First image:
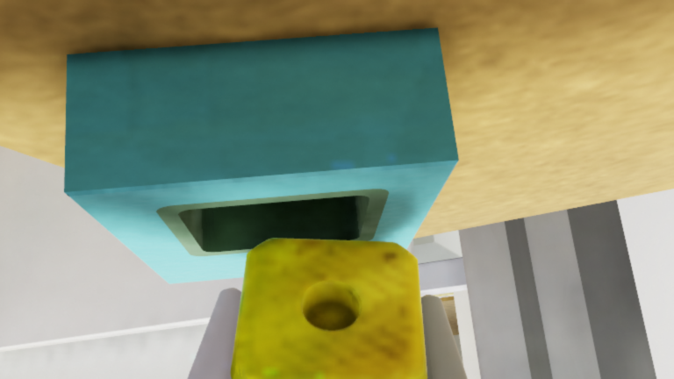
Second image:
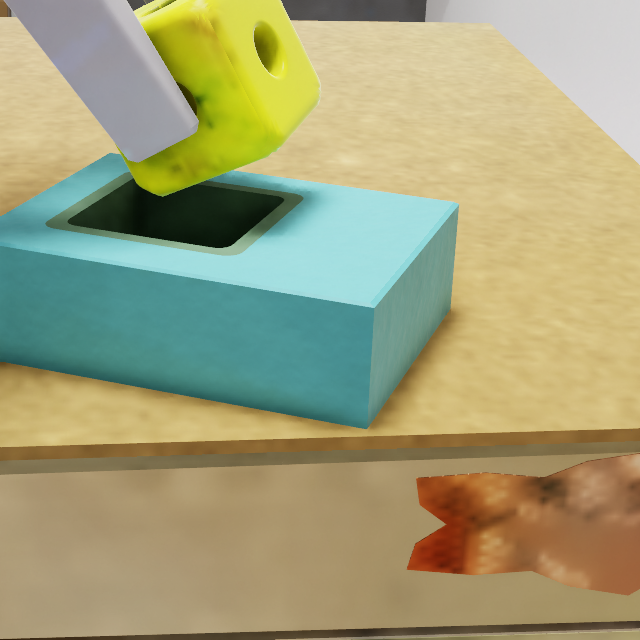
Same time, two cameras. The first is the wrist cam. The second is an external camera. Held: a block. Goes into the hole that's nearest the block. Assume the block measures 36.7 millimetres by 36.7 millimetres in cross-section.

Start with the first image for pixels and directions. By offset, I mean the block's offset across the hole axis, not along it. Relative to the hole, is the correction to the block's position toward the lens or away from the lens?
Toward the lens
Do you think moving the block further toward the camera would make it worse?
No
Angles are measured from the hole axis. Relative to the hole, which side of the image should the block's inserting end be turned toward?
Left
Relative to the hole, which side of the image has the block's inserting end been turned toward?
Right
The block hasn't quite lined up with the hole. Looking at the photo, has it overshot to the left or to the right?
It has overshot to the right.
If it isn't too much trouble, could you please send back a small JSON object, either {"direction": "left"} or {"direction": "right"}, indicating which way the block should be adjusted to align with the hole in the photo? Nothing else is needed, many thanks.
{"direction": "left"}
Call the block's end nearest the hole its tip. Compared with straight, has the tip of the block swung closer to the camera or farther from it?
farther
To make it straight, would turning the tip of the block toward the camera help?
Yes
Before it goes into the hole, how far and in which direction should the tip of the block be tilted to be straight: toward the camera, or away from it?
28° toward the camera
